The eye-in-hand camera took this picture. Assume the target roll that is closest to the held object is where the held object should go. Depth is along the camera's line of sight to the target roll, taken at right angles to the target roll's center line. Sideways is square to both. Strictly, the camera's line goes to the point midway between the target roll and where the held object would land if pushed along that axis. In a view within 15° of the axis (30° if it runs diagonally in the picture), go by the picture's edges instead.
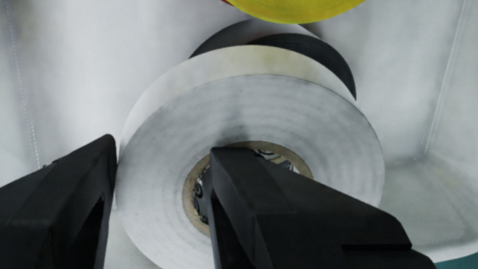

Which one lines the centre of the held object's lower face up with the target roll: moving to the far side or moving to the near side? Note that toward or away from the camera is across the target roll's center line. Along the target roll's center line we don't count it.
Far side

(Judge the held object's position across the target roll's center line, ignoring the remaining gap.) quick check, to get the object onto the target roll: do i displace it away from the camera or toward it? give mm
away from the camera, 14.8 mm

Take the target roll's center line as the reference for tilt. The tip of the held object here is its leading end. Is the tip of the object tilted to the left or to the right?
The tip is tilted to the right.

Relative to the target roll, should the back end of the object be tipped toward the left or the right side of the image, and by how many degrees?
Toward the right side, 12 degrees
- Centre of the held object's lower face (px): (240, 159)
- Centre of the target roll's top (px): (271, 123)
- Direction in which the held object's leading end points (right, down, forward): [0.01, -0.55, 0.84]
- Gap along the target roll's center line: 24.2 mm
